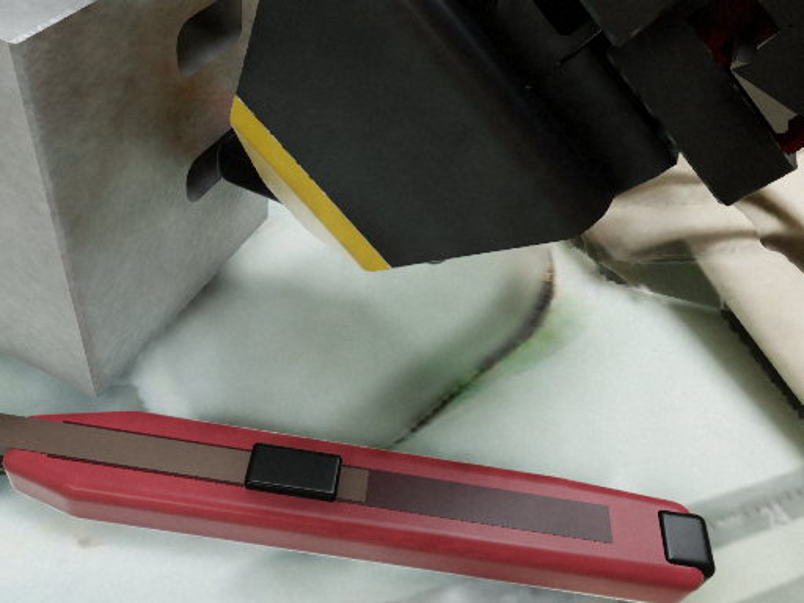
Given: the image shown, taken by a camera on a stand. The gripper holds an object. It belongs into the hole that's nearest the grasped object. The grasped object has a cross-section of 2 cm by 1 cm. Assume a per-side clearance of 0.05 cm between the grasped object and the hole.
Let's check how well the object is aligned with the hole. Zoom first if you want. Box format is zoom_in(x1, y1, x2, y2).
zoom_in(100, 40, 330, 270)
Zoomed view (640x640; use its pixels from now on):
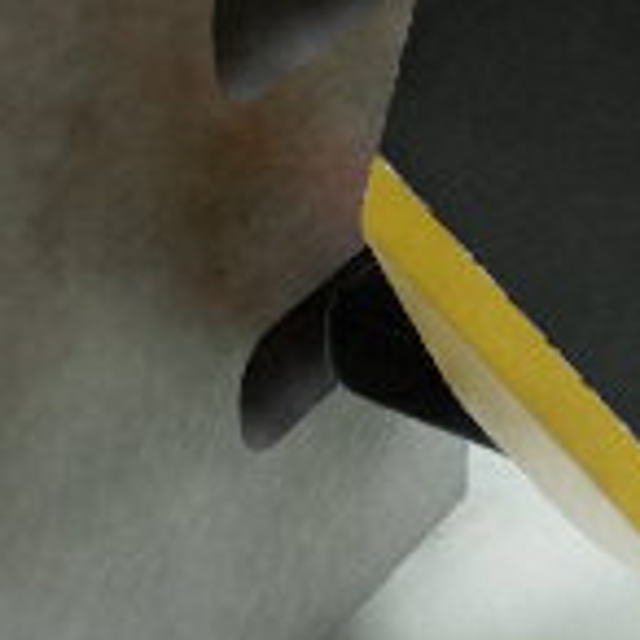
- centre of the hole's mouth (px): (321, 344)
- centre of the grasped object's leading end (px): (378, 283)
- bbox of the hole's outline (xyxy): [238, 232, 395, 451]
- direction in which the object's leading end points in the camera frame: [-0.91, -0.39, 0.17]
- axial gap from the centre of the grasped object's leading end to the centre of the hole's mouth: 0.1 mm
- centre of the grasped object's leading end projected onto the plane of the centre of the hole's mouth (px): (377, 283)

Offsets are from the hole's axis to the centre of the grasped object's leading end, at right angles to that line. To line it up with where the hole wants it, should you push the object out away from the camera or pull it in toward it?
Pull in

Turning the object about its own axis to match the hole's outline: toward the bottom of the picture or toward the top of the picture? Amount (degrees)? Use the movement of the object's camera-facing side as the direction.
down, 4°

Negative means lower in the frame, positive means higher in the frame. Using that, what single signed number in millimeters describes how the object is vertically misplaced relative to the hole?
+6.0 mm

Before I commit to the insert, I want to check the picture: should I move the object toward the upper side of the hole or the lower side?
Move it toward the lower side in the picture.

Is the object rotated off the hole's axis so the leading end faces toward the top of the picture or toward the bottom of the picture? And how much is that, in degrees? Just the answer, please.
down, 1°
